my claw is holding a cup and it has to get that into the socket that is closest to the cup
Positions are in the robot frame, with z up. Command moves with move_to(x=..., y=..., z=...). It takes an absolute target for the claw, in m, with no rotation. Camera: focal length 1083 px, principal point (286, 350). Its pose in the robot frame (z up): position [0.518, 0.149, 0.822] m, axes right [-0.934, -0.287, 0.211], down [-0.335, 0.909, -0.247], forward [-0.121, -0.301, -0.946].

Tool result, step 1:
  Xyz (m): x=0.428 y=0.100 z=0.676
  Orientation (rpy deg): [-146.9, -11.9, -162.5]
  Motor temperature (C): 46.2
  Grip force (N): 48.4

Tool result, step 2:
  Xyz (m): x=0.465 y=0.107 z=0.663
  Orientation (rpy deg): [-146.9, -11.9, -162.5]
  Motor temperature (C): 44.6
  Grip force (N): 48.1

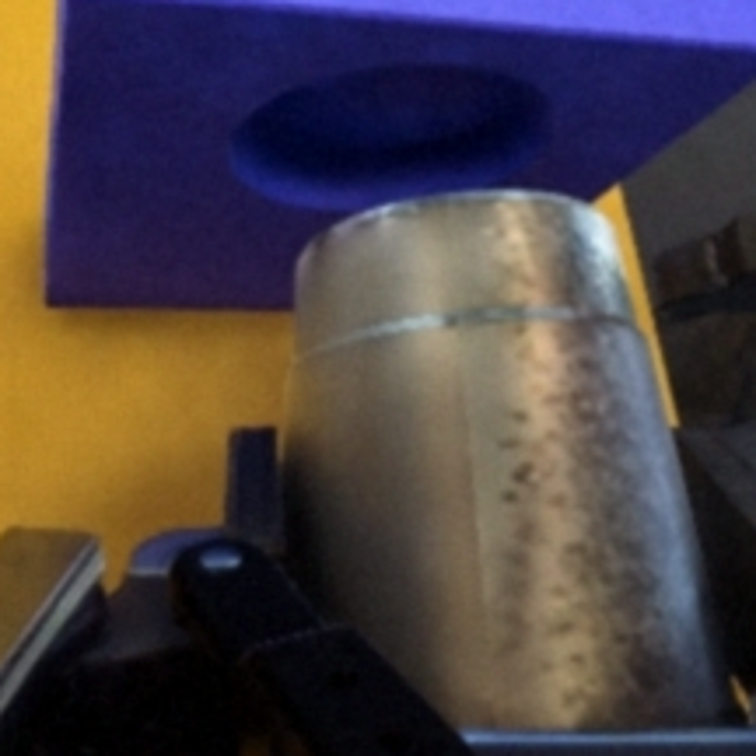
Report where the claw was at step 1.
x=0.428 y=0.100 z=0.676
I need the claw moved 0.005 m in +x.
move_to(x=0.470, y=0.107, z=0.663)
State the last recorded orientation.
[-146.9, -11.9, -162.5]
